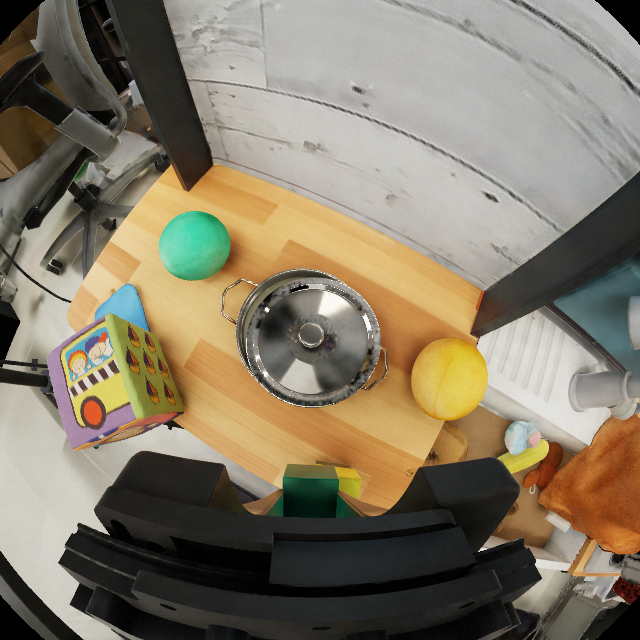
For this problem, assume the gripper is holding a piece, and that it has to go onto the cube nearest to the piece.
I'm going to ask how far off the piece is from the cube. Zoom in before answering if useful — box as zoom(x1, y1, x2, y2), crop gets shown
zoom(260, 420, 430, 590)
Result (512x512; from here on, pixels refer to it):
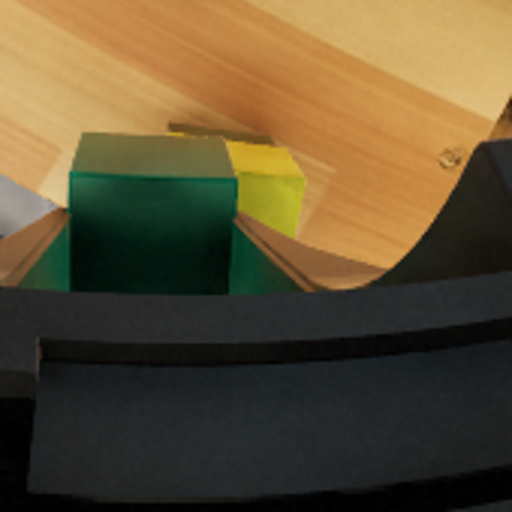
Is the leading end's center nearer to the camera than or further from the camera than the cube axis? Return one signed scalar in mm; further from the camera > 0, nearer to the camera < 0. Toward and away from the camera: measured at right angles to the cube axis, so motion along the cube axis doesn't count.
-11
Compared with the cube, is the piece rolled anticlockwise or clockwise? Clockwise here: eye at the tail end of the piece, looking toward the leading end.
anticlockwise
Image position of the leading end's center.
(150, 199)
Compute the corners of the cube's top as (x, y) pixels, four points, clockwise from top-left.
(167, 160), (308, 178), (281, 302), (143, 285)
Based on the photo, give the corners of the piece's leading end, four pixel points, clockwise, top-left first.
(81, 130), (225, 136), (218, 263), (77, 258)
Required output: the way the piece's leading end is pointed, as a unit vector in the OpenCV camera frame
[-0.03, 0.23, 0.97]
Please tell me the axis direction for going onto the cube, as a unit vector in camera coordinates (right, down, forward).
[-0.02, 0.25, 0.97]
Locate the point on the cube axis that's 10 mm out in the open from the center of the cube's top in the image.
(229, 250)
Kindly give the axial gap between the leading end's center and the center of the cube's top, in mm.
4
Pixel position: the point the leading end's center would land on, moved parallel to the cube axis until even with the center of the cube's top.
(150, 194)
